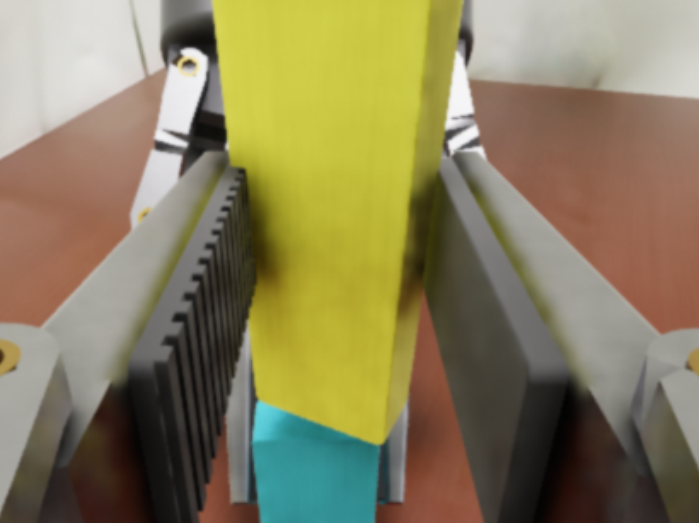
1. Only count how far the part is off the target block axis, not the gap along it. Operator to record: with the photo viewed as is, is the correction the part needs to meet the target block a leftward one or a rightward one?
Leftward

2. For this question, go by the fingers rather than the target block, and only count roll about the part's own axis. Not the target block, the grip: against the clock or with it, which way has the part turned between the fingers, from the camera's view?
with

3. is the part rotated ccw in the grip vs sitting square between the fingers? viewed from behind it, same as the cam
no

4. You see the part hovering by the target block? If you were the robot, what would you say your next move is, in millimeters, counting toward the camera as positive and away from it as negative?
-8 mm

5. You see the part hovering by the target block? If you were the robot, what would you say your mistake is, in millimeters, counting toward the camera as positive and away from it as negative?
+8 mm

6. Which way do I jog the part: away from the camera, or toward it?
away

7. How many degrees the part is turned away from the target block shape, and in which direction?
27° clockwise

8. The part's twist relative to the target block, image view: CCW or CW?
CW

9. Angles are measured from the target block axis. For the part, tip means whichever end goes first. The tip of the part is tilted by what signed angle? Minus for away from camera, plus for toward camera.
-6°

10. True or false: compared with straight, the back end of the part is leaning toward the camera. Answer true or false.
true

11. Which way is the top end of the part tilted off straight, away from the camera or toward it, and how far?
Toward the camera, 6 degrees
